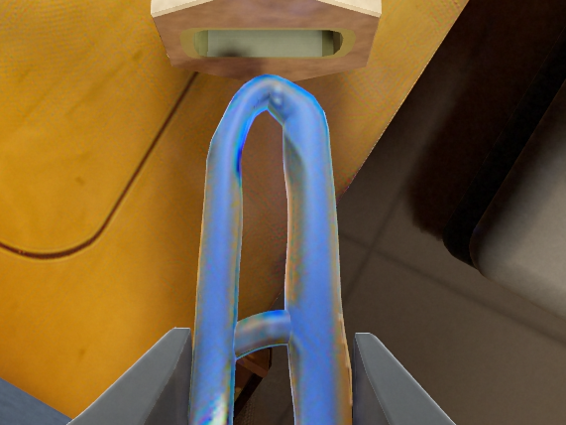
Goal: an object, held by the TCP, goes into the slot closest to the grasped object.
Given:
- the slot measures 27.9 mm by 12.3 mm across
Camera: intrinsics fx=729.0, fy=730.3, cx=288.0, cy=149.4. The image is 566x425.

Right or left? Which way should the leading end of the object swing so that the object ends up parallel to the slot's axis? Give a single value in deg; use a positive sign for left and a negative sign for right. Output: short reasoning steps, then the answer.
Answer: Leading end at (269, 79)
50 mm back along its center line: (265, 370)
If it were straight, that would be at (268, 370)
The difference has a component of 2.2 px left
At about 6.28 px/mm, that's 2.2 / 6.28 = 0.4 mm
Its back end leans asin(0.4 / 50) = 0° that way
=> 0
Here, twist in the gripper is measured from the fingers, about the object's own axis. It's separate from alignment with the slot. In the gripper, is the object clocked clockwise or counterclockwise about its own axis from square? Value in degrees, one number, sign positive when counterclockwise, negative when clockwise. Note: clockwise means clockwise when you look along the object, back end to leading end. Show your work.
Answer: Across its leading end, its midline runs from (248, 79) to (291, 79)
Square in the fingers, that would run from (248, 79) to (291, 79)
So it's rolled about 0°
=> 0
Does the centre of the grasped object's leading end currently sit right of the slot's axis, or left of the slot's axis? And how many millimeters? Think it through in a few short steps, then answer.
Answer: Leading end at (269, 79), slot at (267, 44)
Gap along the axis ≈ 8.1 mm
Pushed straight in, it lands at (270, 37)
Its miss has a component of 2.3 px right
Scale that way ≈ 5.42 px/mm
Offset = 2.3 / 5.42 = 0.4 mm
=> Right, 0.4 mm
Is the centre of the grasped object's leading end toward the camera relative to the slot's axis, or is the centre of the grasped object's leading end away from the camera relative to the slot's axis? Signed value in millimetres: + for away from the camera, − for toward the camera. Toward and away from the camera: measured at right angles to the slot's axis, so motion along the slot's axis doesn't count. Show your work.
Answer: Leading end at (269, 79), slot at (267, 44)
Gap along the axis ≈ 8.1 mm
Pushed straight in, it lands at (270, 37)
Its miss has a component of 6.1 px toward the camera
Scale that way ≈ 2.23 px/mm
Offset = 6.1 / 2.23 = 2.7 mm
=> -2.7
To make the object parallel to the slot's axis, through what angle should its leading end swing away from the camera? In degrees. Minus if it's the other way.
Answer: -4
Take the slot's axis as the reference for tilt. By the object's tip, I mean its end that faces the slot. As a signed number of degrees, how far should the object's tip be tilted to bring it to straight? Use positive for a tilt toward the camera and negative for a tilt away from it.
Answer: +4°
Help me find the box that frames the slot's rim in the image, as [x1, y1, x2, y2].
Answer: [193, 29, 343, 57]
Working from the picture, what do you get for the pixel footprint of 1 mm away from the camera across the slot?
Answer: 2.2
